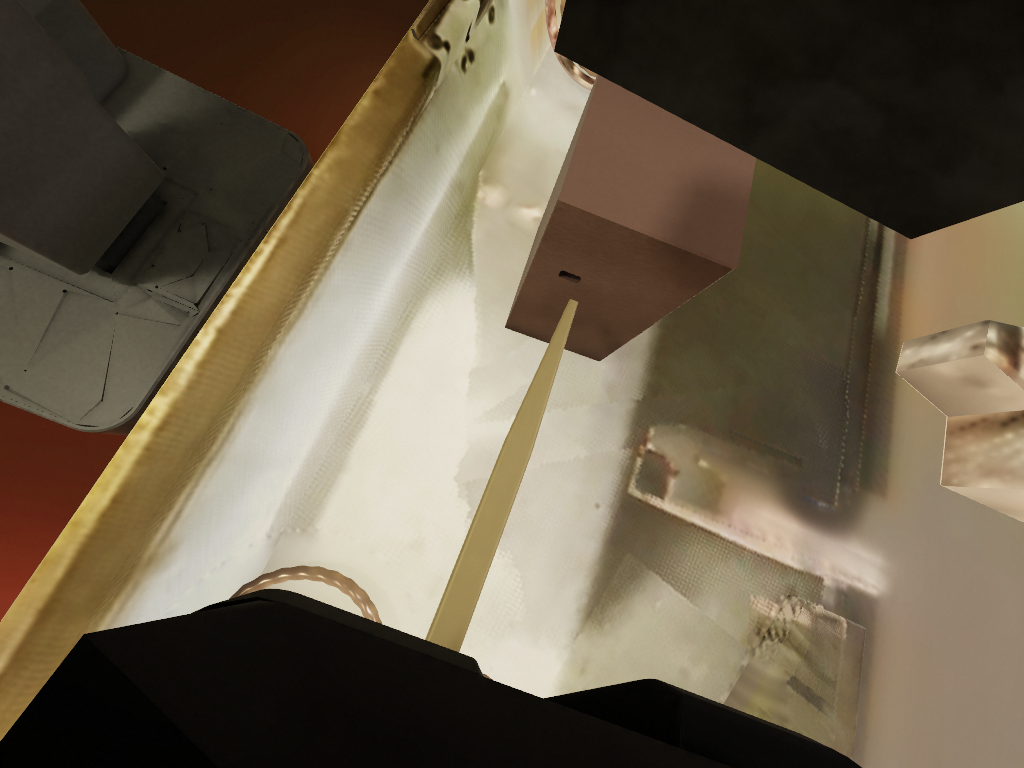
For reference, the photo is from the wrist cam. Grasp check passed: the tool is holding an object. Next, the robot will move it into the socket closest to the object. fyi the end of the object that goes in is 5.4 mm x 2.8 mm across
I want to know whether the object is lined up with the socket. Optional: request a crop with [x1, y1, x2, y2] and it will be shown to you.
[480, 220, 660, 400]
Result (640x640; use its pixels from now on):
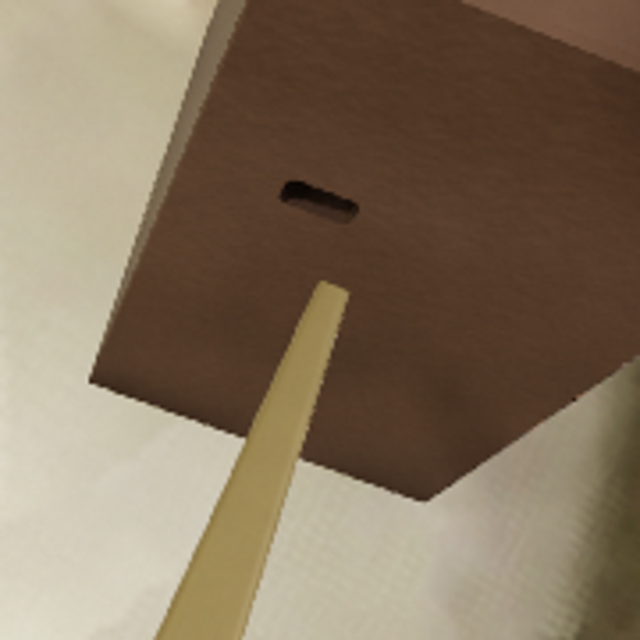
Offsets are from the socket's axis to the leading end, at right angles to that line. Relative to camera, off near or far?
Near
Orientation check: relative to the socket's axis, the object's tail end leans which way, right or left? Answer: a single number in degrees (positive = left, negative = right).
4
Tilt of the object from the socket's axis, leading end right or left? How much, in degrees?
Right, 4°
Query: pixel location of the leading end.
(332, 290)
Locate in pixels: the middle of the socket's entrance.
(318, 202)
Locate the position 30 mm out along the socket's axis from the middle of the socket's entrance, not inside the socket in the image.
(216, 543)
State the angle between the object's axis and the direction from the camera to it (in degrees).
60°
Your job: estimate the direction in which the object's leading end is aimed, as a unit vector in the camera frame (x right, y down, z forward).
[0.36, -0.90, 0.26]
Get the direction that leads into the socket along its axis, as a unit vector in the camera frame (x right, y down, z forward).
[0.29, -0.92, 0.25]
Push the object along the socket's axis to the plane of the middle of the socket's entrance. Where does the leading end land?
(362, 188)
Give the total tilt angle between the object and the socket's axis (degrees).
4°
